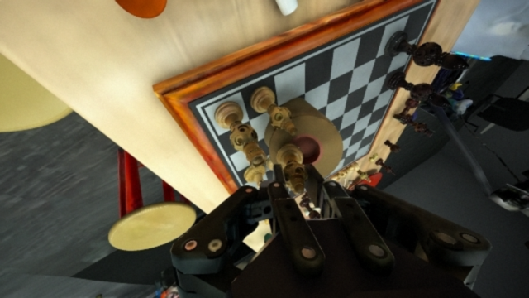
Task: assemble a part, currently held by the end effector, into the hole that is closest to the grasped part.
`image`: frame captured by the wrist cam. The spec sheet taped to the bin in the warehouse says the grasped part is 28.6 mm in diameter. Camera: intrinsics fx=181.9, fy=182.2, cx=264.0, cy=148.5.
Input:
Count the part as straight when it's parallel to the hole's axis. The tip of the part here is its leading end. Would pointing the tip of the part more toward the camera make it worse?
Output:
No

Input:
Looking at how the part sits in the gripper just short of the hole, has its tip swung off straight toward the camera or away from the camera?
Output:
Its tip has swung 3° away from the camera.

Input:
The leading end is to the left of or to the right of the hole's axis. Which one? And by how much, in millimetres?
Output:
left, 16.4 mm

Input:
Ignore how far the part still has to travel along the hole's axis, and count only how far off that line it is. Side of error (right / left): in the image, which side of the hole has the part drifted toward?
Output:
Left

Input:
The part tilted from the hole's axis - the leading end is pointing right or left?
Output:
left

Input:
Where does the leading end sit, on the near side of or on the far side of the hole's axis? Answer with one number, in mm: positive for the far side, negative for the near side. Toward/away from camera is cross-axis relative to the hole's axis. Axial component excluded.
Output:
+1.9

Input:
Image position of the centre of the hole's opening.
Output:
(304,151)

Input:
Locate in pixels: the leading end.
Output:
(289,155)

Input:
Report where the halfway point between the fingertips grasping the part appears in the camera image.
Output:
(292,173)

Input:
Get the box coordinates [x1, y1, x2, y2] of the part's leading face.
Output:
[276, 143, 302, 167]

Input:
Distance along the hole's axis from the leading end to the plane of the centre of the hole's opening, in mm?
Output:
Can't tell exactly at this size: roughly 2 to 23 mm. A closer look would settle it.

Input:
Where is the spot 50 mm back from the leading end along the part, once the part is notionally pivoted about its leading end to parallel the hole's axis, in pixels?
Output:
(286,180)
